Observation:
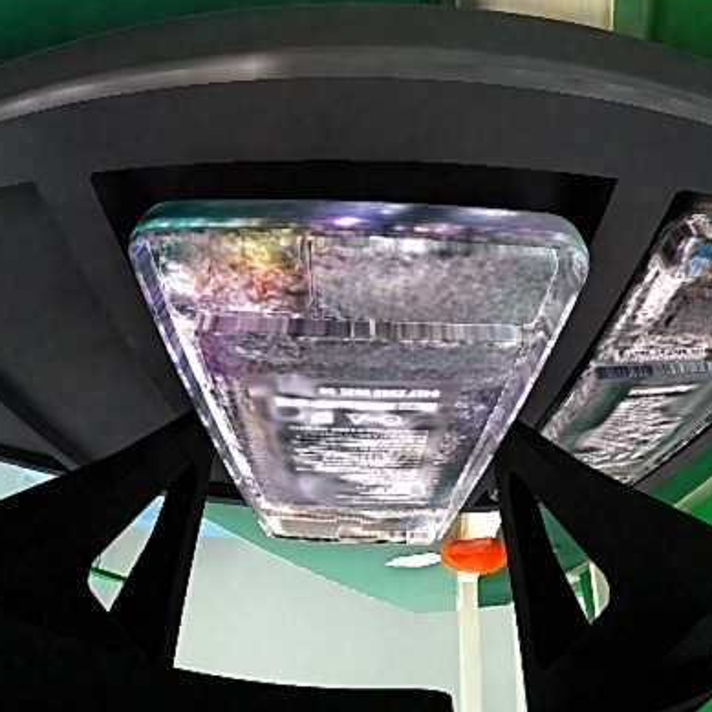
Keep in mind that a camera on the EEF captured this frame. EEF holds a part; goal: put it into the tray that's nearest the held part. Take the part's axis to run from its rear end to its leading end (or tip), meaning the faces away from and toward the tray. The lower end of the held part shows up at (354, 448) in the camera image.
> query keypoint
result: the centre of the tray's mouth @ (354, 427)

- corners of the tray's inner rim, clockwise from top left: (88, 169), (614, 172), (448, 505), (268, 502)
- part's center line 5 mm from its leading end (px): (353, 464)
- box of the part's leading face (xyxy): [131, 198, 589, 528]
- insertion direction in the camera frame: [0.01, -0.76, 0.64]
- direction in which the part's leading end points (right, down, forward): [0.01, -0.72, 0.69]
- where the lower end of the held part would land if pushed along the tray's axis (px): (355, 427)
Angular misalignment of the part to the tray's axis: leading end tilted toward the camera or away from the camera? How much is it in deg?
away, 3.7°
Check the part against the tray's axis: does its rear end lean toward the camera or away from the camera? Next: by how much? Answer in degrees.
toward, 3.7°
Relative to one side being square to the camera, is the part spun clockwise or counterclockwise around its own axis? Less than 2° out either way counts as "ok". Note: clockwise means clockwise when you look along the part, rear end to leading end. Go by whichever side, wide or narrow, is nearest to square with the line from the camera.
ok
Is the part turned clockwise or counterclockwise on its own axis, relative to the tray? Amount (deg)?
clockwise, 1.4°
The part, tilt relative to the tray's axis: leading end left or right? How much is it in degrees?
right, 0.2°
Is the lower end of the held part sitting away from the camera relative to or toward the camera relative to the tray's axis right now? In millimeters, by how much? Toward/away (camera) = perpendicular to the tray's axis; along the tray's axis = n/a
away, 0.1 mm
